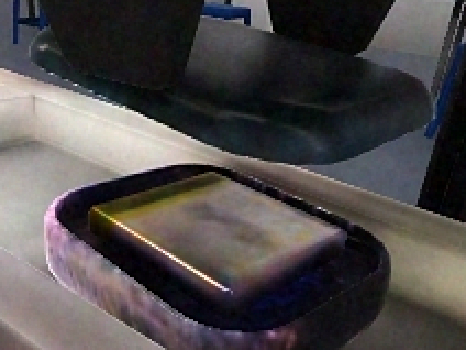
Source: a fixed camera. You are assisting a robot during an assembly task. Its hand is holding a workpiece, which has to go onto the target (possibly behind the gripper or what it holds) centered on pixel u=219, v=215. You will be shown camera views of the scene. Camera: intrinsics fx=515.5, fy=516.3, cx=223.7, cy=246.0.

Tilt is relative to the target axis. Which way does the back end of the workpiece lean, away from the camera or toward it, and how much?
Toward the camera, 3 degrees.
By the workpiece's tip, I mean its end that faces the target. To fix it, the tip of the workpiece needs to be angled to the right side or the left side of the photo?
It needs to be angled to the right side.
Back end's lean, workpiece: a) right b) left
a
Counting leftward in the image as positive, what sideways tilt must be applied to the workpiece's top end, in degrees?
3°
